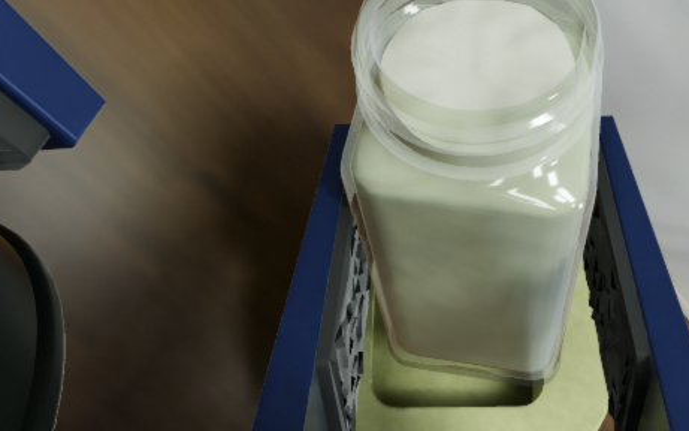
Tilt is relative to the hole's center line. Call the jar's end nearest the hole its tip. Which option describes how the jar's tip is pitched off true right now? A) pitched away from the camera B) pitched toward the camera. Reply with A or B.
B
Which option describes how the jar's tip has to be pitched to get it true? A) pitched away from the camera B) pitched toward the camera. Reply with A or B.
A
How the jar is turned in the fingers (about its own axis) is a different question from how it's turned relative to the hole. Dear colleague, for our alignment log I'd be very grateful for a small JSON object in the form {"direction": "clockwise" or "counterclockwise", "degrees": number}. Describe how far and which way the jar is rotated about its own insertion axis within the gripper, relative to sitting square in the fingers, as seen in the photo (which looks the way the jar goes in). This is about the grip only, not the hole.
{"direction": "clockwise", "degrees": 10}
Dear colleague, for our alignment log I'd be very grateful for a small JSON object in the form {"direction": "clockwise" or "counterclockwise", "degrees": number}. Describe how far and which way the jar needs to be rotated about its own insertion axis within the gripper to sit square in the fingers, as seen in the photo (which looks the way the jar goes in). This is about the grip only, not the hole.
{"direction": "counterclockwise", "degrees": 10}
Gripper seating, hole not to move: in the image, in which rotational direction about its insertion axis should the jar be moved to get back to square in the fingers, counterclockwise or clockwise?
Counterclockwise
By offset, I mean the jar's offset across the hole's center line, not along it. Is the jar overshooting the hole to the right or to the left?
right
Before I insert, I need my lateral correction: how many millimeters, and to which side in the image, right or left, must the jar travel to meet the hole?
4 mm, left
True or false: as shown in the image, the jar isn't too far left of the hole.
True
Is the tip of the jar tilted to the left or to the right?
The tip is tilted to the right.
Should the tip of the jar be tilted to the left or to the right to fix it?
The tip should be tilted to the left.
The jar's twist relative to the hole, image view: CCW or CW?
CW
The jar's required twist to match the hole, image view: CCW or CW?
CCW
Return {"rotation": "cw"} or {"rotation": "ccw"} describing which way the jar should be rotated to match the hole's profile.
{"rotation": "ccw"}
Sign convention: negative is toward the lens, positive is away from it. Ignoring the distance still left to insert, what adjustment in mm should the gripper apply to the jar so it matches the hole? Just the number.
-6
